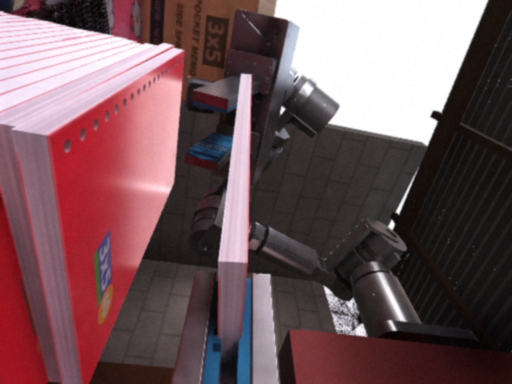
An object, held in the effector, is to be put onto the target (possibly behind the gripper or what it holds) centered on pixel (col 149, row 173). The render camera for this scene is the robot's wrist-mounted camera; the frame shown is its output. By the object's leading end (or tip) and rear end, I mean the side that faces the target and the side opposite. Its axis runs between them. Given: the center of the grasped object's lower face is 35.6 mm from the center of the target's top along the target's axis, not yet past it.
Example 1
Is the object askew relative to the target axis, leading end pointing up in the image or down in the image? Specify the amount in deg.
down, 5.8°
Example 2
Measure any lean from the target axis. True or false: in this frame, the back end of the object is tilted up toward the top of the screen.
True
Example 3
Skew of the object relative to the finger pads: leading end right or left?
left
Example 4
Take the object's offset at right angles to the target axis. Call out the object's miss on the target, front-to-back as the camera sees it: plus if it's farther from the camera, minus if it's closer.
+5 mm
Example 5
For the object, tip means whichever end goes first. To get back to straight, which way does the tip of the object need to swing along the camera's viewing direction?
Toward the camera
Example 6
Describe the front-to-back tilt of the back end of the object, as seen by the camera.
Leaning toward the camera
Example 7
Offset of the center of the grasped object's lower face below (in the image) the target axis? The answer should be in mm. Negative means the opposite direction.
10
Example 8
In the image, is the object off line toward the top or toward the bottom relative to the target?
Toward the bottom
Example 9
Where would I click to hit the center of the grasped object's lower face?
(231, 209)
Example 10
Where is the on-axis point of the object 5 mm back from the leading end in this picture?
(242, 210)
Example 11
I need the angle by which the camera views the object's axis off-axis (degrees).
88.5°
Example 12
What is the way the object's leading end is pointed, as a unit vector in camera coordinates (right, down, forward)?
[-1.00, -0.06, -0.05]
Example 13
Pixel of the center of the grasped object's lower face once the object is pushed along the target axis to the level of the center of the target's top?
(147, 196)
